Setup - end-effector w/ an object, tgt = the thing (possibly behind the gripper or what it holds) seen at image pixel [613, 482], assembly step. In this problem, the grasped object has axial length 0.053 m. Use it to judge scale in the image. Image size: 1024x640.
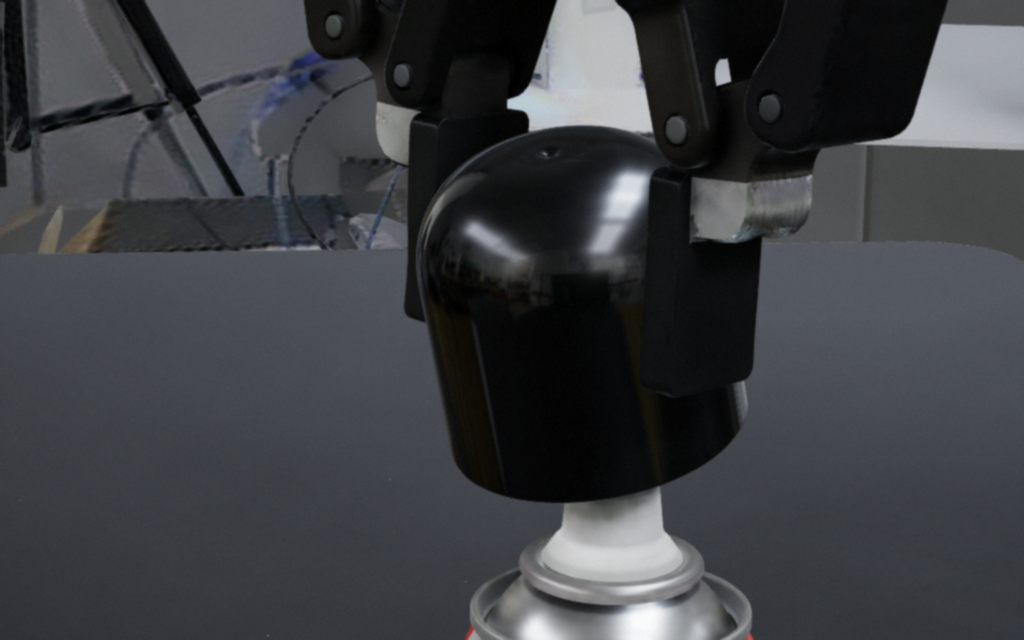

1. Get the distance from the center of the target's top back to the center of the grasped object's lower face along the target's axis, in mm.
9.5

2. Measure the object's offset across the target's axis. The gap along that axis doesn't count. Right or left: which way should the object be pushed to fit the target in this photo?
It should be pushed to the right.

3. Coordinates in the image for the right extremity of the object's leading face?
(747, 405)

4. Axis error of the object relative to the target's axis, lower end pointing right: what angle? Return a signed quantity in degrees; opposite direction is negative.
10

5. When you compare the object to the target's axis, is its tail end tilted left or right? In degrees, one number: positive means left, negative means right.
10

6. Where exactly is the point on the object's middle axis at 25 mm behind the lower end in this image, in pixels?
(575, 299)

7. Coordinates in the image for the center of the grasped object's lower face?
(598, 424)

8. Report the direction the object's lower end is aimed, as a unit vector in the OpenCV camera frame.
[0.17, 0.88, 0.44]

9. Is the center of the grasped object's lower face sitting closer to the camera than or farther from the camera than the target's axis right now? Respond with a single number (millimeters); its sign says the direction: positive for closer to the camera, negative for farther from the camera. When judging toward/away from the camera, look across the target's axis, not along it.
-3.2

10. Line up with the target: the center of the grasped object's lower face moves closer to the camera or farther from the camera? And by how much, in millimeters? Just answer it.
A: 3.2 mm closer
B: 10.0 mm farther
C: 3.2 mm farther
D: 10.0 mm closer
A

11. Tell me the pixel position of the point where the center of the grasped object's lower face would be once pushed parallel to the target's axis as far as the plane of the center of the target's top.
(597, 476)

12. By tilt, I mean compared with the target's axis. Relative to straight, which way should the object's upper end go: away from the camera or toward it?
Its upper end should go away from the camera.

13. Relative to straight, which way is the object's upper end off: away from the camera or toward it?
Its upper end is off toward the camera.
